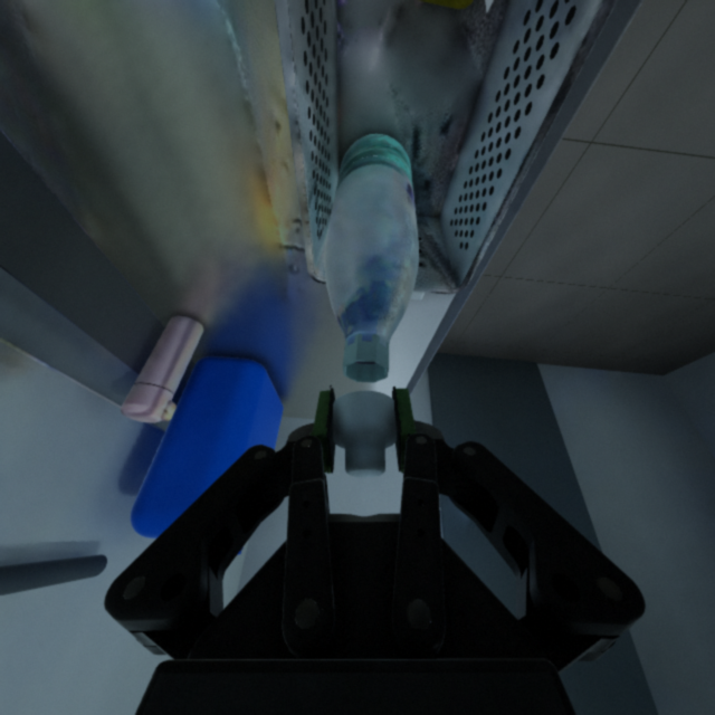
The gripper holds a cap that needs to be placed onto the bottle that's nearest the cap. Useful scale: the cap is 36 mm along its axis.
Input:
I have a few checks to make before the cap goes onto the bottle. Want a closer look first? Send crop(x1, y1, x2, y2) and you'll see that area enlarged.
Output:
crop(270, 310, 490, 530)
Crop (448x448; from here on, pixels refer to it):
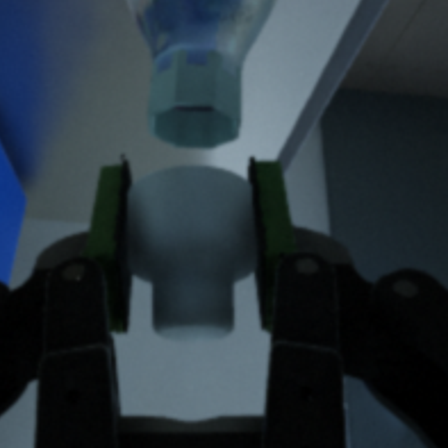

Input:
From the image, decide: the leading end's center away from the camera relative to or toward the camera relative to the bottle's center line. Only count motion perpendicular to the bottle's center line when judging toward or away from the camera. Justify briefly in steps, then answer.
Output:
Leading end at [191, 193], bottle at [193, 127]
Gap along the axis ≈ 22.4 mm
Pushed straight on, it lands at [194, 122]
Its miss has a component of 5.4 px toward the camera
Scale that way ≈ 1.68 px/mm
Offset = 5.4 / 1.68 = 3.2 mm
So: toward

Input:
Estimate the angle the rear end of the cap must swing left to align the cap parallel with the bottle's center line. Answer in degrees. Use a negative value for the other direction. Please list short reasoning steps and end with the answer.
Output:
Leading end at [191, 193]
30 mm back along its center line: [193, 307]
If it were straight, that would be at [185, 309]
The difference has a component of 7.4 px right
At about 4.16 px/mm, that's 7.4 / 4.16 = 1.8 mm
Its rear end leans asin(1.8 / 30) = 3° that way, so its leading end points left
So: 3

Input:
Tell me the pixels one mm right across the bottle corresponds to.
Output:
3.4

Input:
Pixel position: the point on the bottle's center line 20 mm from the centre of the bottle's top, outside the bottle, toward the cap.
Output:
[190, 190]

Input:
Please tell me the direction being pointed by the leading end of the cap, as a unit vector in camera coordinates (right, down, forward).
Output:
[0.00, -0.81, 0.59]

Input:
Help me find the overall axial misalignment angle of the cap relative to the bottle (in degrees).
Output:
5°
